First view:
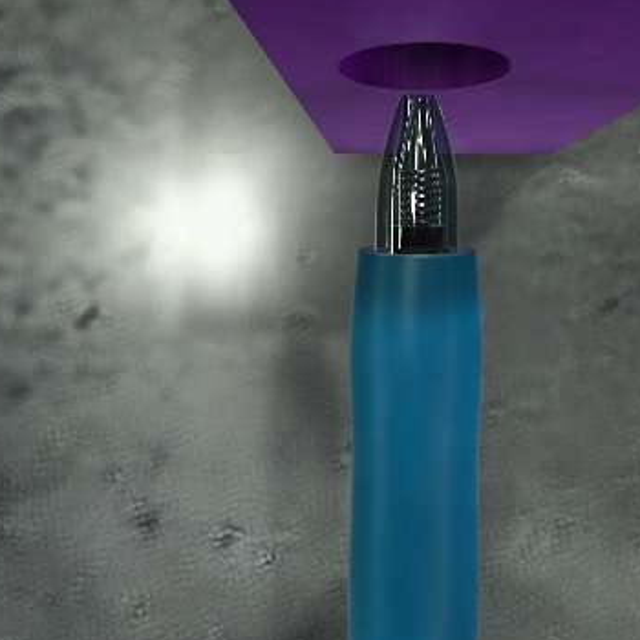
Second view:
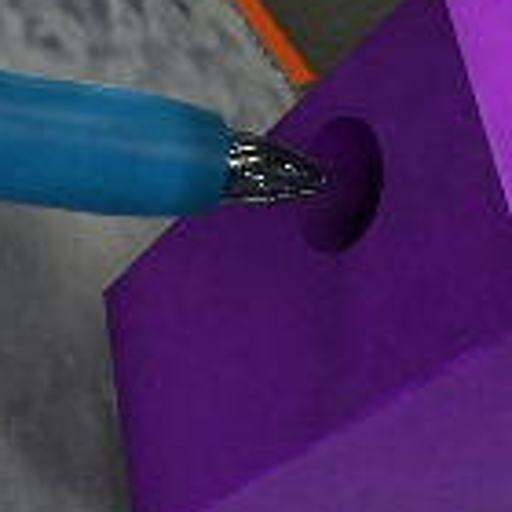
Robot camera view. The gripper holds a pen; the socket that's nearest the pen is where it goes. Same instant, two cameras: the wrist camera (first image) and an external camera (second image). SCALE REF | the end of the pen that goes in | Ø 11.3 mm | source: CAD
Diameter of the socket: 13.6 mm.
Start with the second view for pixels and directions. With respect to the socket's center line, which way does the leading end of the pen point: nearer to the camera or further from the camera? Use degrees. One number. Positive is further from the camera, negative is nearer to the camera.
-4
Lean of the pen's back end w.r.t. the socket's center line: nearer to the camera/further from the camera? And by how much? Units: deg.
further, 4°
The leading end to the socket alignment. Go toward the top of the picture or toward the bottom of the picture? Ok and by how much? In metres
down, 0.0003 m
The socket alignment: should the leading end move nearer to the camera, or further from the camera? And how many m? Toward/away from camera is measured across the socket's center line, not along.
nearer, 0.0003 m
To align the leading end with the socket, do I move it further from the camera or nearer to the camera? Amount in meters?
nearer, 0.0003 m
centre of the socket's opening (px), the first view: (423, 69)
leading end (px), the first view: (418, 96)
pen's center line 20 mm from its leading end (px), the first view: (416, 343)
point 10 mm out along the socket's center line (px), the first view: (422, 196)
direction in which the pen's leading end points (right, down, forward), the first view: [0.00, -0.99, -0.11]
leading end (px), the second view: (318, 178)
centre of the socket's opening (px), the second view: (336, 185)
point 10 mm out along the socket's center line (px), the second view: (251, 168)
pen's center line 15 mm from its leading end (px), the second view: (177, 160)
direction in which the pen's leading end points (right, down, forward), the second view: [0.86, 0.05, 0.51]
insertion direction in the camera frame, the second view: [0.81, 0.10, 0.58]
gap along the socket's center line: 0.0021 m
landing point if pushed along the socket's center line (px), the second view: (335, 182)
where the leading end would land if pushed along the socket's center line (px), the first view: (418, 69)
